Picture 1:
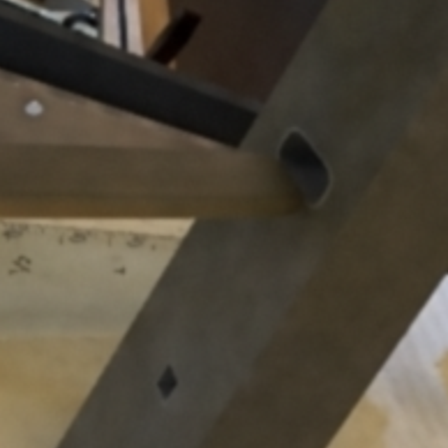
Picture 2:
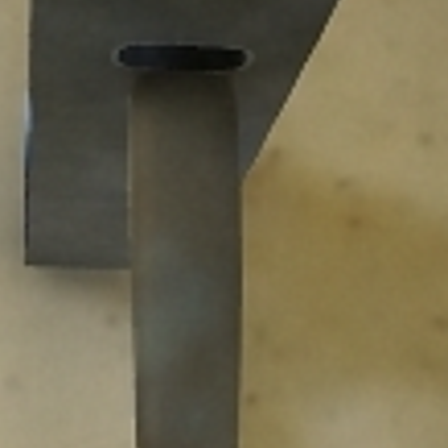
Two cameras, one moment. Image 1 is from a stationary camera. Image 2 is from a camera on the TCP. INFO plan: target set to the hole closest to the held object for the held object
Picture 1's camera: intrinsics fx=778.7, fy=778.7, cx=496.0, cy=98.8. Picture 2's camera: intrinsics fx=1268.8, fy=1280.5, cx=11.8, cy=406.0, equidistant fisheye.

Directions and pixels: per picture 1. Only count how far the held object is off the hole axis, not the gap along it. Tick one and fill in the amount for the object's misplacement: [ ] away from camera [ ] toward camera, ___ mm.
Away from camera, 1.6 mm

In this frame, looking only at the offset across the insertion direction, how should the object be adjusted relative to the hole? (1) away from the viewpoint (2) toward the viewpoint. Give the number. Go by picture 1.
2

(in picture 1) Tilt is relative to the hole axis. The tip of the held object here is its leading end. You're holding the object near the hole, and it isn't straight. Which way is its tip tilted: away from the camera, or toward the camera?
toward

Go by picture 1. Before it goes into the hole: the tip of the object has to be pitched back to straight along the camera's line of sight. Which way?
Away from the lens

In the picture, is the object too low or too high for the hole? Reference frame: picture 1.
It's too low in the picture.

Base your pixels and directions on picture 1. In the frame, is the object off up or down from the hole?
down

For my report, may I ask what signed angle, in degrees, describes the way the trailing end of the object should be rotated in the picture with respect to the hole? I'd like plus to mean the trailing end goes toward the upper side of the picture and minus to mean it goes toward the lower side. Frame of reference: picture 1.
+9°

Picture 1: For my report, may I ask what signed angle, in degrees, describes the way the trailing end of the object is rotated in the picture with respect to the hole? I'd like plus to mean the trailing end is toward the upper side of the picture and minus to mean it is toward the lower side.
-9°

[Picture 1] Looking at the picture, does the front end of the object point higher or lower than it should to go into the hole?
higher
